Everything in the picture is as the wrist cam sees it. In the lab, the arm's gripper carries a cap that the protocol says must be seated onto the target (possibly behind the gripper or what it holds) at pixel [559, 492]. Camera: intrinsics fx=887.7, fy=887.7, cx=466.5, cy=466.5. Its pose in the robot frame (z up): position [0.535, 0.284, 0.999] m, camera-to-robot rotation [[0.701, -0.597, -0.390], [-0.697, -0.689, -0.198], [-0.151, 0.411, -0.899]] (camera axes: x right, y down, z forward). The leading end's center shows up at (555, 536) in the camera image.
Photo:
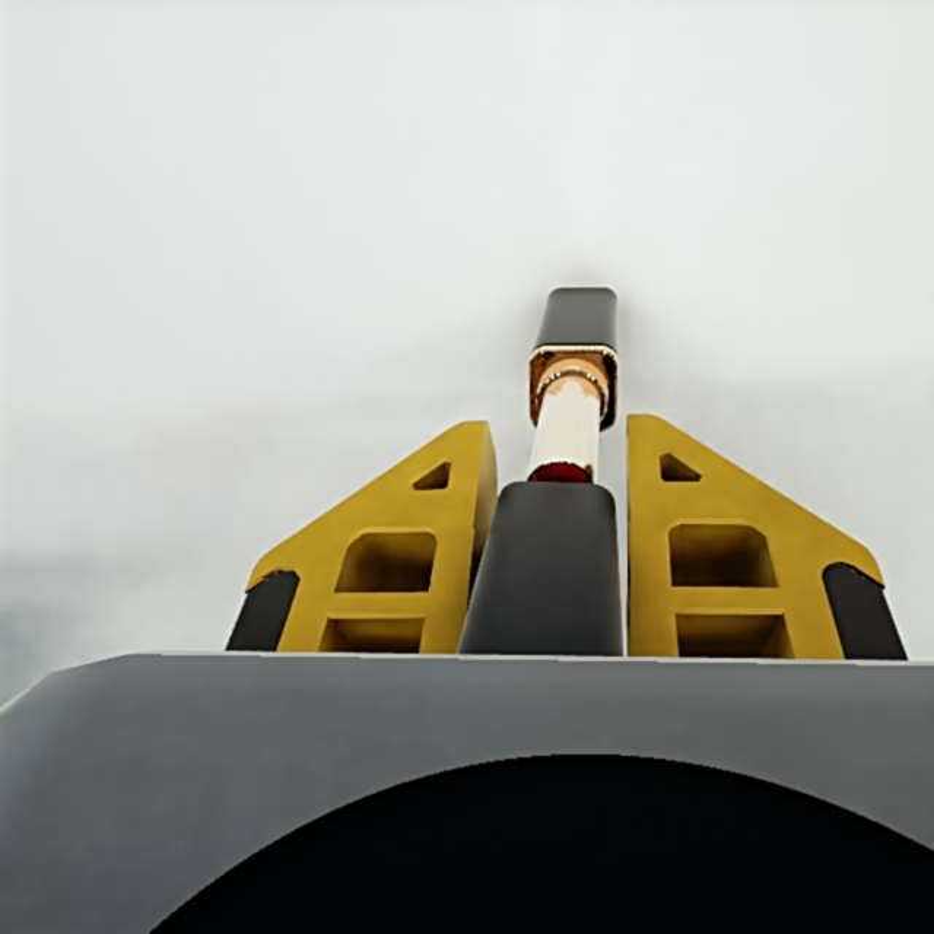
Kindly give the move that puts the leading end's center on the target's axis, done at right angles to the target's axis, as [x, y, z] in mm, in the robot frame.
[3.3, 3.1, 0.0]
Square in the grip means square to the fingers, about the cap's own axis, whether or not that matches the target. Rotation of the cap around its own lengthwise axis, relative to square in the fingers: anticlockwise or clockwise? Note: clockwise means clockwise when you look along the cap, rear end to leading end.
Clockwise
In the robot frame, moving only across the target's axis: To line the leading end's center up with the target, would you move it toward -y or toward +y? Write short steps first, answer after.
Move to the right ≈ -0.1 mm, along [0.66, -0.75, 0.00]
Move further from the camera ≈ -4.5 mm, along [-0.75, -0.66, 0.00]
y: -0.1 × -0.75 + -4.5 × -0.66 = 3.0 mm
So: +y
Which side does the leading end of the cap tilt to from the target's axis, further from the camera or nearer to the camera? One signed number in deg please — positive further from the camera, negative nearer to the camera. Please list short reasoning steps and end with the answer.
If it were straight, the cap would be seen about 29° from end-on
It's seen about 25° from end-on
Its rear end leans 29 - 25 = 4° nearer to the camera, so its leading end points further from the camera
So: 4
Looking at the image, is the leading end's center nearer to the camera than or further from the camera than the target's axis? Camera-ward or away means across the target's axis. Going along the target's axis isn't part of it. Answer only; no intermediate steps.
Further
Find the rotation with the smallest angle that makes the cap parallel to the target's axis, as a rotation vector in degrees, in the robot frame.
[2, -3, 0]
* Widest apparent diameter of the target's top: 73 px
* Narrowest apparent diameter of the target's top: 64 px
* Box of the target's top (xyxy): [523, 459, 596, 524]
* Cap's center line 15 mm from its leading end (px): (549, 593)
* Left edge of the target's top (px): (523, 487)
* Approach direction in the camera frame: [0.15, -0.41, 0.90]
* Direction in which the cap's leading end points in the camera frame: [0.13, -0.35, 0.93]
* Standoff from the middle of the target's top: 3.5 mm
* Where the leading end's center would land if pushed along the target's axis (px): (556, 523)
